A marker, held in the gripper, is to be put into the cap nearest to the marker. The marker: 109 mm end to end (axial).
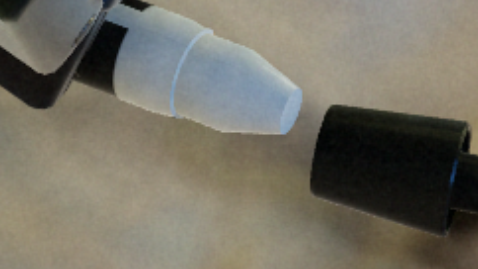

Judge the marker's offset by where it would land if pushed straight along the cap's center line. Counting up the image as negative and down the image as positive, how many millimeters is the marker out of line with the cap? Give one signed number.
-5 mm
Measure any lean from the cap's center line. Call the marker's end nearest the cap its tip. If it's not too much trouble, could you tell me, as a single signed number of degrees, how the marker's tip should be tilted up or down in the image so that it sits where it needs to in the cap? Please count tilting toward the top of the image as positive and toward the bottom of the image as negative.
+8°
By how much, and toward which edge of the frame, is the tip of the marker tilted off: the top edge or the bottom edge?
8° toward the bottom edge
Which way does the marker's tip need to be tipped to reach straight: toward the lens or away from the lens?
Away from the lens, by 6°.
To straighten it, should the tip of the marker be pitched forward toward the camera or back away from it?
The tip should be pitched back away from the camera.
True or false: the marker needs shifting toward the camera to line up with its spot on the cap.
False
